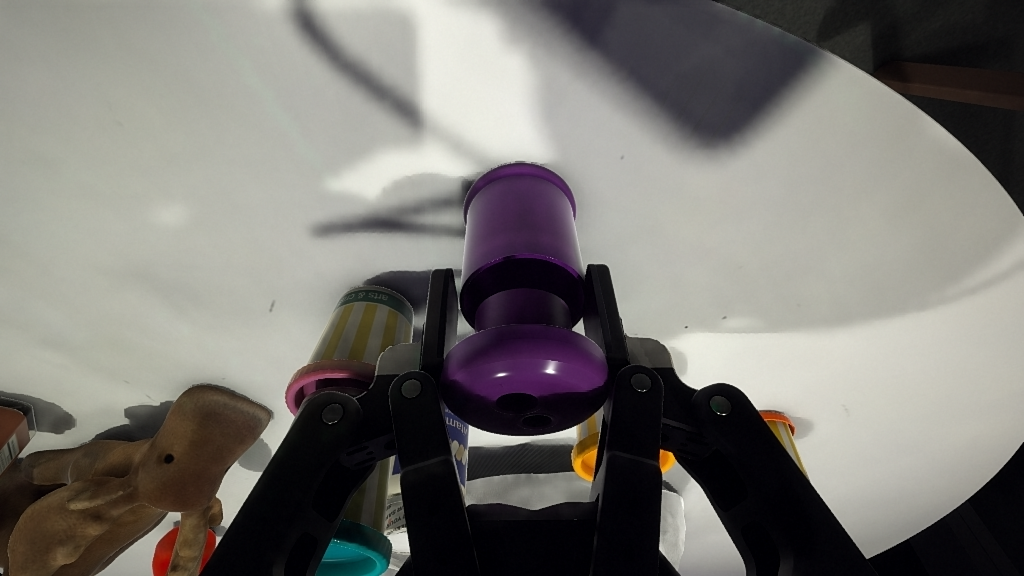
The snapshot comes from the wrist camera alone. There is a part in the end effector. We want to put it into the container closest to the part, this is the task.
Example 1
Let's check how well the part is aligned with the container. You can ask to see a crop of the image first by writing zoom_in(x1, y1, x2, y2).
zoom_in(380, 200, 640, 460)
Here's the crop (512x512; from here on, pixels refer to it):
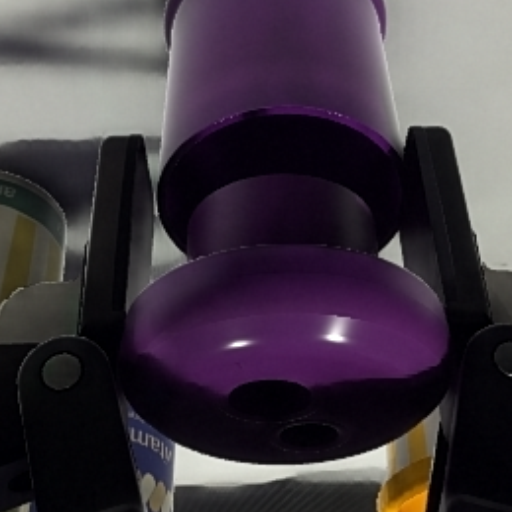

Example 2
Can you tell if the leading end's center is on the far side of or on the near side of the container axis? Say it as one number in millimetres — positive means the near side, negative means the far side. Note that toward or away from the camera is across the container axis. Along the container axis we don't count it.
4.9

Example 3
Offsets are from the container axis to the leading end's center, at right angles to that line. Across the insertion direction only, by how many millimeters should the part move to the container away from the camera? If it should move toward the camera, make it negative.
+4.9 mm

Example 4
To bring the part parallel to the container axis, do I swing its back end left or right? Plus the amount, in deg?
Right, 1 degree

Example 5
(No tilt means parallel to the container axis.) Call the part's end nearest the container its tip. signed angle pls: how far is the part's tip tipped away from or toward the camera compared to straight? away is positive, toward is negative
-7°

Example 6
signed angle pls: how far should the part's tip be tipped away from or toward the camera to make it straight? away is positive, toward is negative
+7°

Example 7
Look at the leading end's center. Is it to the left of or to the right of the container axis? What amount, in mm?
Left, 0.6 mm

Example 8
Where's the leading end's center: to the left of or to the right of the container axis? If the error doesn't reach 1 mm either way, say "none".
none

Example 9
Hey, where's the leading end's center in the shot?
[281, 233]

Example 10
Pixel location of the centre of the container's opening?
[283, 204]

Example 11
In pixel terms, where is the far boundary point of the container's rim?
[286, 280]

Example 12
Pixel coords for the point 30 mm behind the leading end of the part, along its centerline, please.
[287, 415]

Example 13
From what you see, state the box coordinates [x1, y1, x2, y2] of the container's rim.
[167, 116, 400, 279]

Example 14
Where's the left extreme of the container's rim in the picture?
[165, 210]

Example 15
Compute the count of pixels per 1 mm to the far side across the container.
4.2

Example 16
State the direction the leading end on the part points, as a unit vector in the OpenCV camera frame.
[-0.01, -0.77, 0.64]

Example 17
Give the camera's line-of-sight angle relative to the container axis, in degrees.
46 degrees

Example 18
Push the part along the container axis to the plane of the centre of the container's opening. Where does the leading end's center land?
[279, 184]
